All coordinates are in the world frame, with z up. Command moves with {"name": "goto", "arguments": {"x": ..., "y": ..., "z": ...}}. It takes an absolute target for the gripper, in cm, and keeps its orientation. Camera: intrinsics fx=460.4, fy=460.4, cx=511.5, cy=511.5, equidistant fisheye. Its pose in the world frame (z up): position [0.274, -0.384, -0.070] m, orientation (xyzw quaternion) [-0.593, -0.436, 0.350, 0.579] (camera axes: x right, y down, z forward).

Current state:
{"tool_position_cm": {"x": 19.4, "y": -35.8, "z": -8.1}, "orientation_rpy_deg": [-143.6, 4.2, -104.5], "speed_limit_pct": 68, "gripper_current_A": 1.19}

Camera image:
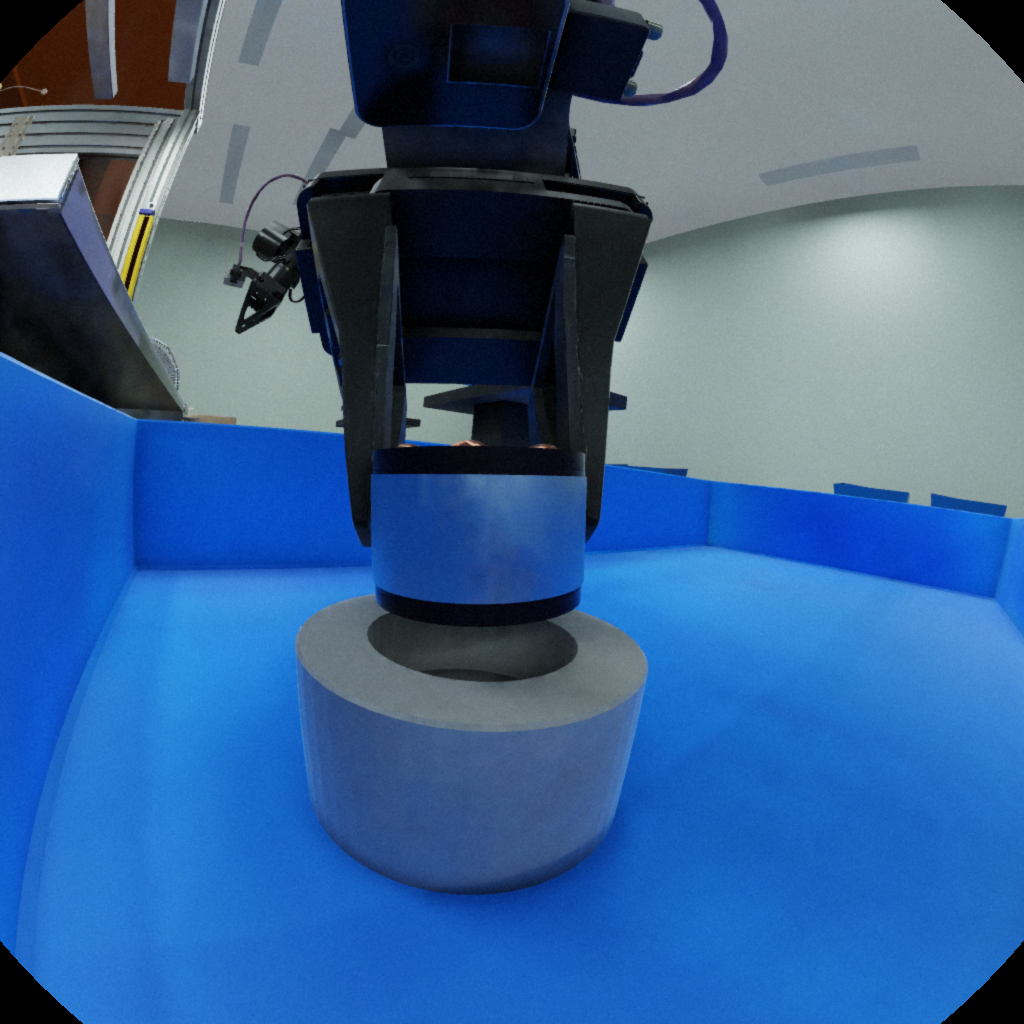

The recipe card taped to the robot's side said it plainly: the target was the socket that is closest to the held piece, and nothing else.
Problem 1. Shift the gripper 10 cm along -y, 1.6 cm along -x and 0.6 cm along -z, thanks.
{"name": "goto", "arguments": {"x": 17.8, "y": -45.8, "z": -8.7}}

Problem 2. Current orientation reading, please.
[-143.6, 4.2, -104.5]
